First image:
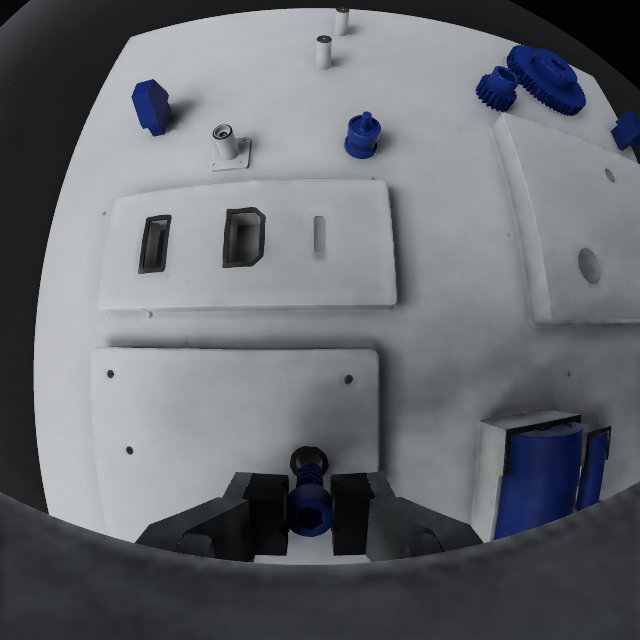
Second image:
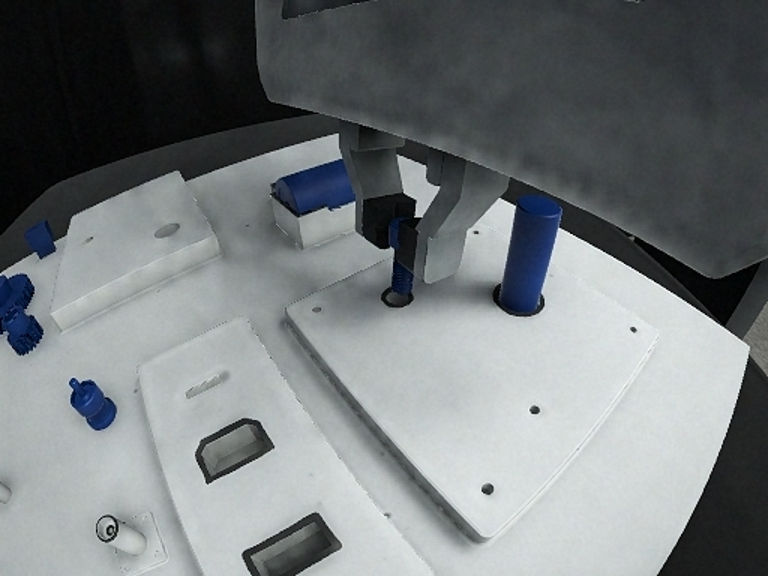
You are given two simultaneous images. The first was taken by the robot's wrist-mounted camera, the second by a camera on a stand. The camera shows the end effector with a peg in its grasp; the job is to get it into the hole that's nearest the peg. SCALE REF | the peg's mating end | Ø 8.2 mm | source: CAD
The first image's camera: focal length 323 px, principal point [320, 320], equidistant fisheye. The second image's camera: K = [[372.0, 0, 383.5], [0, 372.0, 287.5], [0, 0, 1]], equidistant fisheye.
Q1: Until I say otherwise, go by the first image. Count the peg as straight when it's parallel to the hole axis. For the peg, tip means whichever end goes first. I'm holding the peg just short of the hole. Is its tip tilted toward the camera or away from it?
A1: Toward the camera.
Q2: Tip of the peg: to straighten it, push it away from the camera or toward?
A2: Away
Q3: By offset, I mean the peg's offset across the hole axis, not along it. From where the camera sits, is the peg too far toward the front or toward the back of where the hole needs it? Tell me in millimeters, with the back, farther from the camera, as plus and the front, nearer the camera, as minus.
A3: +2.4 mm
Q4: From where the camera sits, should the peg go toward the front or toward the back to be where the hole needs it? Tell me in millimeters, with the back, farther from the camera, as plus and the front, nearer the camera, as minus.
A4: -2.4 mm
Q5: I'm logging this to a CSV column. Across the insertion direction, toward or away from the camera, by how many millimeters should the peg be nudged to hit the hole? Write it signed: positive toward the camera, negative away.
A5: 2.4
